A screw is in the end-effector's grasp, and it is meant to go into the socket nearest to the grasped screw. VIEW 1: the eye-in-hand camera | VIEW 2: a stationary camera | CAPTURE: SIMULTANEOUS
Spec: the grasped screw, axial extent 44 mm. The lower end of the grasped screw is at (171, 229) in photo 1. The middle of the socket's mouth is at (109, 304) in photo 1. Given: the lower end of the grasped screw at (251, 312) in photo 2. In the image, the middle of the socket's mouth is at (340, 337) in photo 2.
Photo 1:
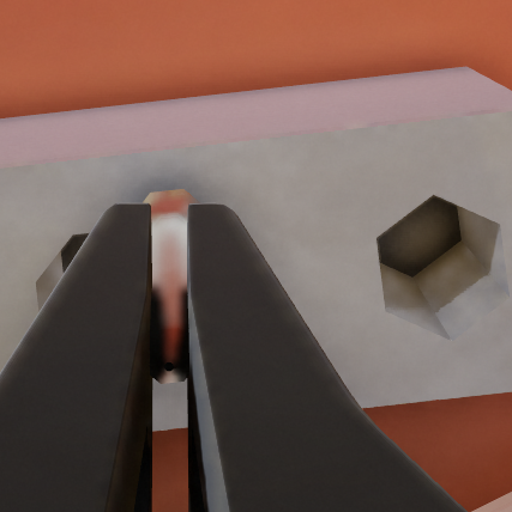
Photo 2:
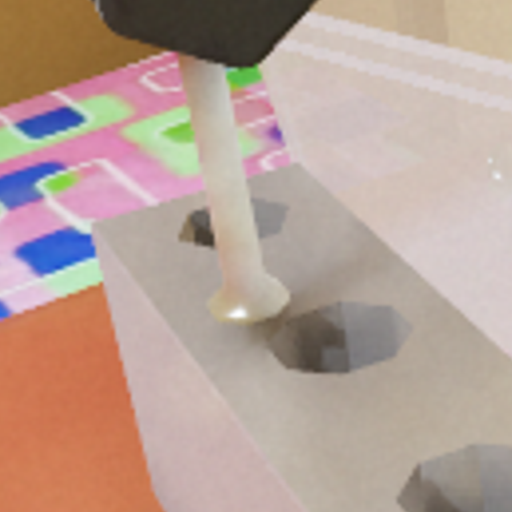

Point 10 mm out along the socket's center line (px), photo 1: (104, 333)
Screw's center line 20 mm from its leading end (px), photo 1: (170, 279)
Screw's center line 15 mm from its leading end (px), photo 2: (222, 170)
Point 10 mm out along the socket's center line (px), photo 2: (325, 243)
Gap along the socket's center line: 2.0 mm
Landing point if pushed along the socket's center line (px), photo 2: (254, 330)
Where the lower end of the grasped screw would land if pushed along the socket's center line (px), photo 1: (171, 225)
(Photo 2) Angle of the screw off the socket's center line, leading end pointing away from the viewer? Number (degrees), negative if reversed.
0
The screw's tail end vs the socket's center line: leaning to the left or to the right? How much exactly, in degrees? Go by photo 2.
0°
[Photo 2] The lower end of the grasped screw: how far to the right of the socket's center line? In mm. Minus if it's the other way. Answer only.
-8.1
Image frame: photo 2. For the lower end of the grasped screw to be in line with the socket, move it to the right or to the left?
Right
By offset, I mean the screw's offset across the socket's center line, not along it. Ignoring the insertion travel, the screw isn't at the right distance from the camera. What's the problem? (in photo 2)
It's too far from the camera.
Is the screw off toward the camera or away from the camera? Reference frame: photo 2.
away from the camera
